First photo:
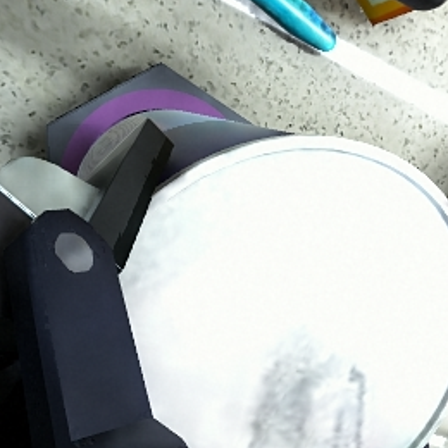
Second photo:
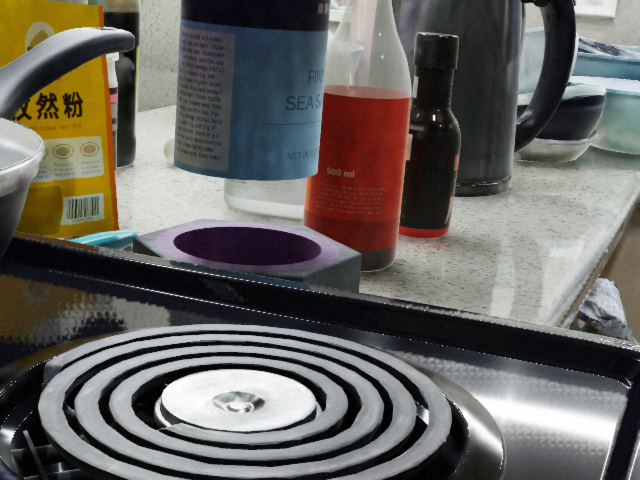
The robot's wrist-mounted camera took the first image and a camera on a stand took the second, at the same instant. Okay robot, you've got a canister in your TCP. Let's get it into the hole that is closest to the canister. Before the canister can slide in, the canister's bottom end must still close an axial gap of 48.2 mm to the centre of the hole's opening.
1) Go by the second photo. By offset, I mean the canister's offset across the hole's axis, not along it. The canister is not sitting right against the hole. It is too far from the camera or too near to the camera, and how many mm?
Too near to the camera, by 3.7 mm.
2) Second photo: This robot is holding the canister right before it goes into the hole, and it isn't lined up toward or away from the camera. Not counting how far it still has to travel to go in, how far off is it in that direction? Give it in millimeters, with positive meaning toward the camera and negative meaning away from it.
+3.7 mm
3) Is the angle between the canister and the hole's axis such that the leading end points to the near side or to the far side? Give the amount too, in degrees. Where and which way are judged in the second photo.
near side, 1°
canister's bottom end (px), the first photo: (167, 202)
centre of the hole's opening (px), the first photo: (160, 189)
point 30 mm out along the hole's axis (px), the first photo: (168, 201)
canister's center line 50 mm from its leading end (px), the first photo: (190, 231)
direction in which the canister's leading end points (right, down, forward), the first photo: [-0.26, -0.25, 0.93]
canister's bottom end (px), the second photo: (245, 166)
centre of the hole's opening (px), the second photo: (247, 244)
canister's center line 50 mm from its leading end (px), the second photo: (250, 80)
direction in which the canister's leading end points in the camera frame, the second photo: [-0.07, 0.97, 0.24]
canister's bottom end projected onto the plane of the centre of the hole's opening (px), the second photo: (241, 246)
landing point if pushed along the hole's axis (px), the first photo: (153, 183)
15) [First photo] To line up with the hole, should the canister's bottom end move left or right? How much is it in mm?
right, 3.7 mm
